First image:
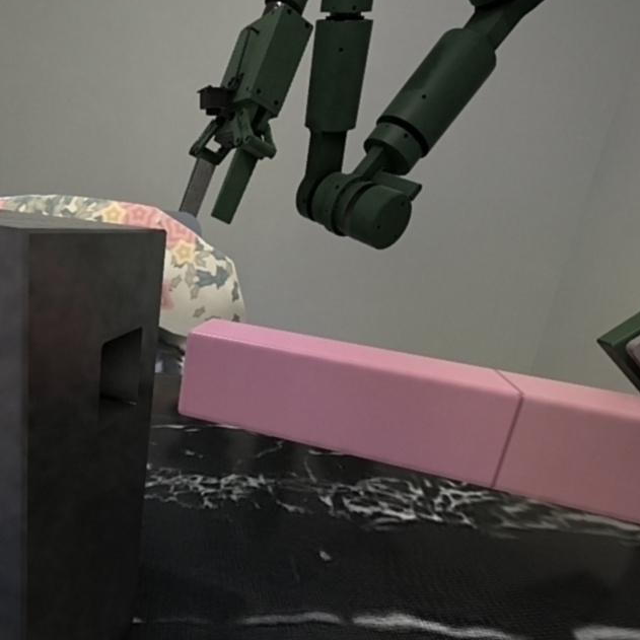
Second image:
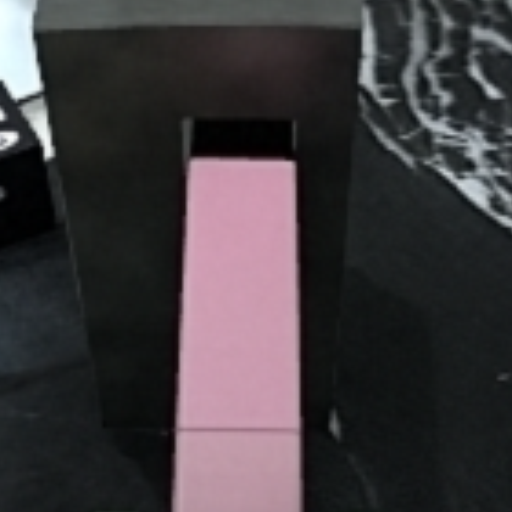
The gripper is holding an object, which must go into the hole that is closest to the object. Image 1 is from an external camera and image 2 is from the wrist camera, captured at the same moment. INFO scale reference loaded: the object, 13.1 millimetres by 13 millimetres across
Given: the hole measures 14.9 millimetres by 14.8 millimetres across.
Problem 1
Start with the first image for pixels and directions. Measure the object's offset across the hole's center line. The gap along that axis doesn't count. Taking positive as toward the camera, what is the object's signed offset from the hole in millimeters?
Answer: +1.0 mm
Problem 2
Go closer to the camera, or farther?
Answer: Farther.
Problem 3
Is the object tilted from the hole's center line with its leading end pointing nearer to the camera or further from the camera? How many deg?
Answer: 1° nearer
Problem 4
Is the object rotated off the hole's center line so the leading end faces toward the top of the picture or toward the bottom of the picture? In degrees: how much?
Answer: 1° up
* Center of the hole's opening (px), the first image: (121, 377)
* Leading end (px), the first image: (194, 362)
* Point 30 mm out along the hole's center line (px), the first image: (302, 416)
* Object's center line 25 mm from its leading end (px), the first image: (358, 397)
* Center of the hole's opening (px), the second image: (238, 158)
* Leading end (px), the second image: (241, 192)
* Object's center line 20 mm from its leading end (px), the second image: (239, 307)
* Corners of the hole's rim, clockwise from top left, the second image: (181, 118), (295, 119), (292, 196), (186, 195)
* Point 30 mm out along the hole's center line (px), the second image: (233, 318)
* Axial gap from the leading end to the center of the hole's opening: 12.1 mm
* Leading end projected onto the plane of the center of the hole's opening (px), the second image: (243, 133)
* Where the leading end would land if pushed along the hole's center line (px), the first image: (124, 349)
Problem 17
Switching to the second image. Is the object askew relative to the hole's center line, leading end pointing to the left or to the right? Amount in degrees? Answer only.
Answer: 1° left
